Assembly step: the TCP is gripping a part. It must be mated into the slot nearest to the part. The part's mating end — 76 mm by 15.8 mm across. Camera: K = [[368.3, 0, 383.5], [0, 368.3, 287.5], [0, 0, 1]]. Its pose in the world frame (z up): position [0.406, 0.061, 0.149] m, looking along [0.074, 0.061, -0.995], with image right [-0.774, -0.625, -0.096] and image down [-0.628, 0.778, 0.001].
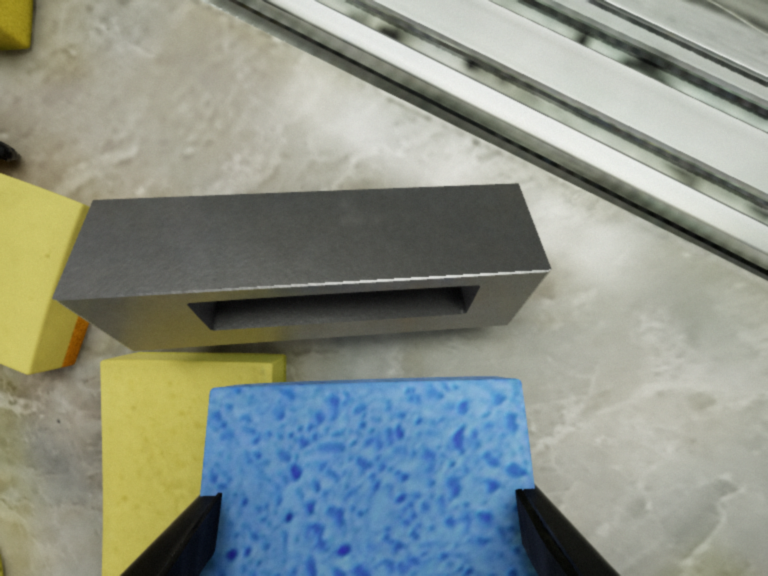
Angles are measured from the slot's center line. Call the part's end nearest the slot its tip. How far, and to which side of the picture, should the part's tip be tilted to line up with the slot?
2.5° to the left
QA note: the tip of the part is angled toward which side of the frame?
Right
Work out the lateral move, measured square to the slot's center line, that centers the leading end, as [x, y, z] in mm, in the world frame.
[5.2, 3.6, 2.5]
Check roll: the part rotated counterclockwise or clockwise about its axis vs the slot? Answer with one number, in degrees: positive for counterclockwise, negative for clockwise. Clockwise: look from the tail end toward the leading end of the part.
0.9
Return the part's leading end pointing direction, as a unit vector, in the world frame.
[0.65, -0.72, -0.25]
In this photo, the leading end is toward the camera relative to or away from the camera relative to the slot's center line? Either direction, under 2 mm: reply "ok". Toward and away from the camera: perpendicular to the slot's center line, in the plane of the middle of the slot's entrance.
ok
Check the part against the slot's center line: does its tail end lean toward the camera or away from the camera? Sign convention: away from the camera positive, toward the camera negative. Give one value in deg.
16.2
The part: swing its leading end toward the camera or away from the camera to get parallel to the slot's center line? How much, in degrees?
away, 16.2 degrees
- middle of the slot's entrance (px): (339, 308)
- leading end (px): (368, 378)
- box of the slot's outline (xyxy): [185, 284, 481, 330]
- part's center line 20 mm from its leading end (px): (369, 461)
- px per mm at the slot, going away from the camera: 1.6
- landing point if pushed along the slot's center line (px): (363, 309)
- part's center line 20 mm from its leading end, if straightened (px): (373, 462)
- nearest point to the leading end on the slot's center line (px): (342, 378)
